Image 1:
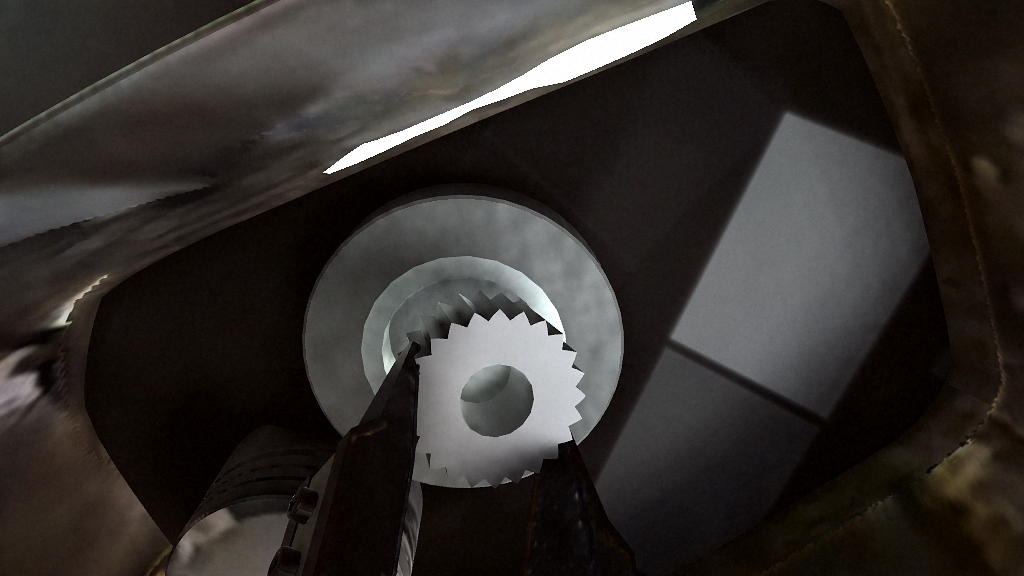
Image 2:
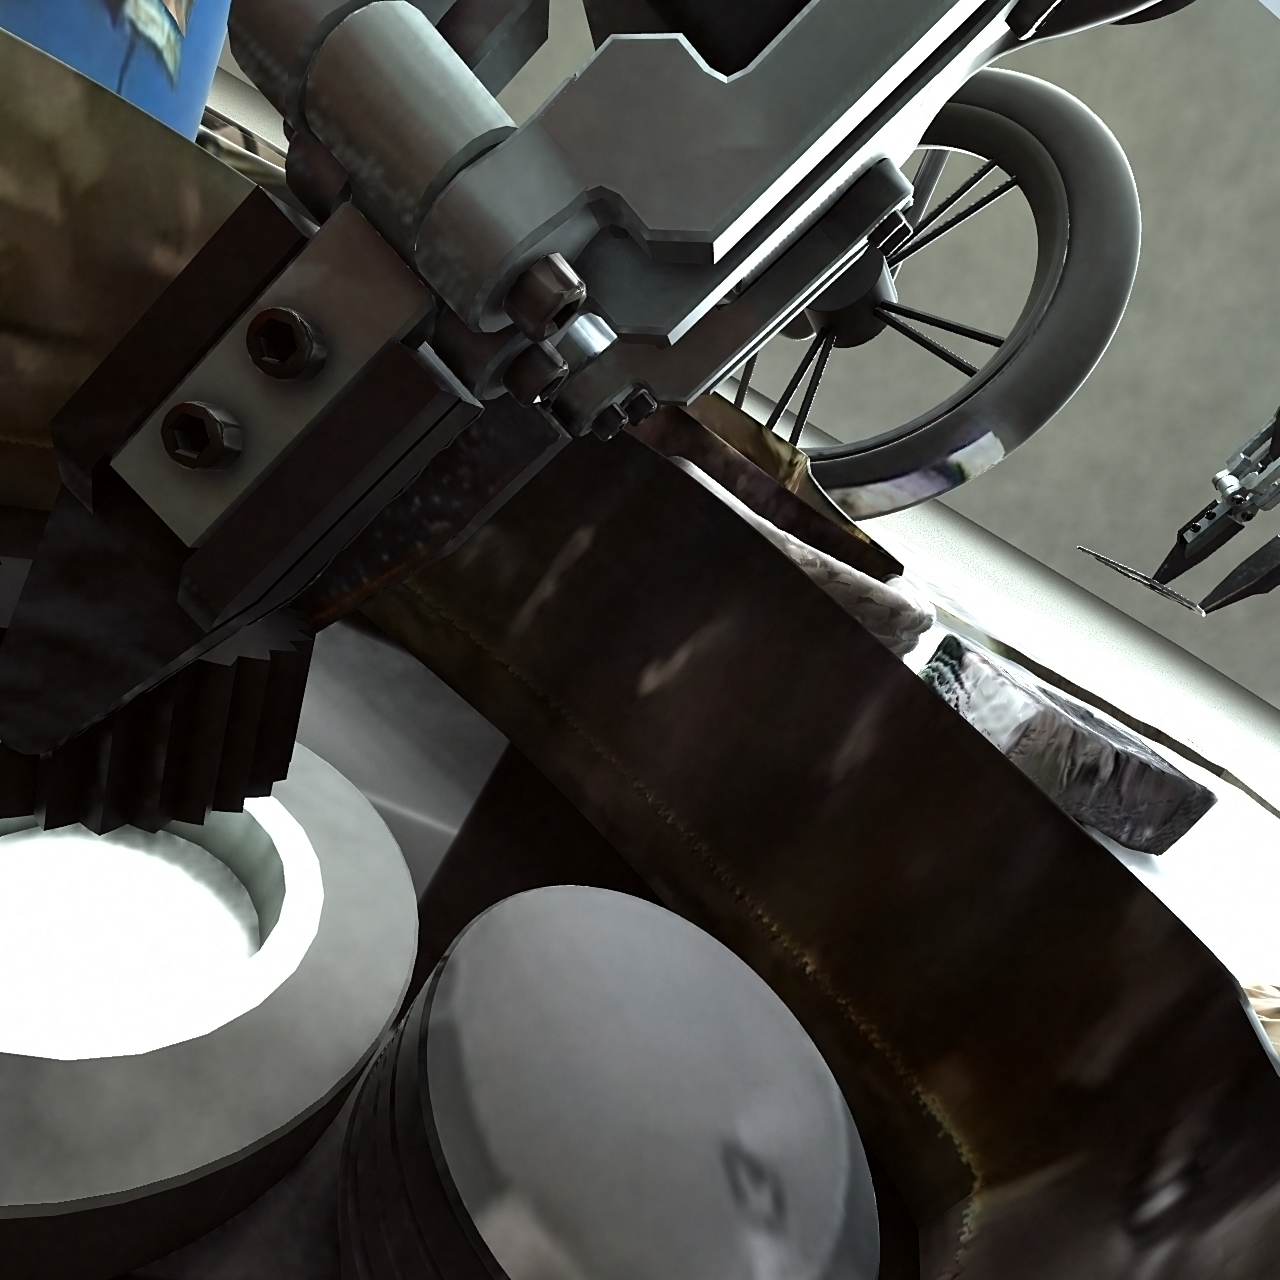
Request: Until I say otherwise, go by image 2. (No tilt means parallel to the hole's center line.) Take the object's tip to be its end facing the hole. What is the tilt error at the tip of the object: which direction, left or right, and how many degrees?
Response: Right, 9°

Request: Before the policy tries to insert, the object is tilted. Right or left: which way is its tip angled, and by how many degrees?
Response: Right, 9 degrees

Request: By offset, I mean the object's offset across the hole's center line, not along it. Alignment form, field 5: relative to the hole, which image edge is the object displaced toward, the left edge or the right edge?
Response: Left edge

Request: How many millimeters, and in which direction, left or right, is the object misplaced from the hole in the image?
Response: 4.1 mm, left

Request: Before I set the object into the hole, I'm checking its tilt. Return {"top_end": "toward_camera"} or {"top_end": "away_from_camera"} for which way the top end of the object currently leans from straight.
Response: {"top_end": "away_from_camera"}

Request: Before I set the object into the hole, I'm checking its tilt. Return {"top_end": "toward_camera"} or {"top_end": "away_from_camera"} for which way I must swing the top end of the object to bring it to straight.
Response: {"top_end": "toward_camera"}

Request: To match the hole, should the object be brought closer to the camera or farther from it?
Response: Closer

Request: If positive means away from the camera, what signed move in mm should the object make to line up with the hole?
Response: -3.7 mm
